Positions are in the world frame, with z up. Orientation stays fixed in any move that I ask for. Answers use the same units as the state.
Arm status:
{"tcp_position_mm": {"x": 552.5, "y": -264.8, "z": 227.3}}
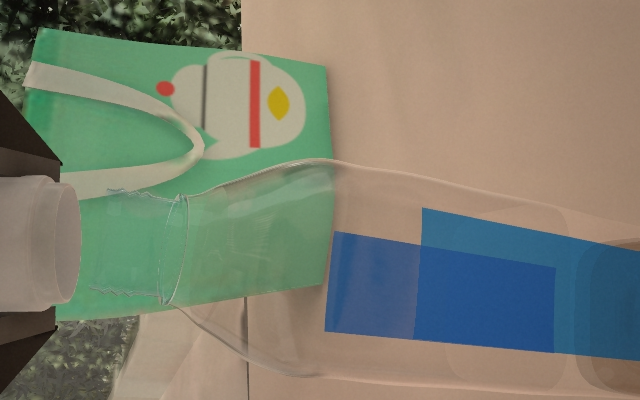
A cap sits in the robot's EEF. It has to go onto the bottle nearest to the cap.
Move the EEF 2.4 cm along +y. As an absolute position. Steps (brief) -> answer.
Now at {"x": 552.5, "y": -264.8, "z": 227.3}
Move by {"x": 0.0, "y": 24.0, "z": 0.0}
x: 552.5 + 0.0 = 552.5
y: -264.8 + 24.0 = -240.8
z: 227.3 + 0.0 = 227.3
=> {"x": 552.5, "y": -240.8, "z": 227.3}
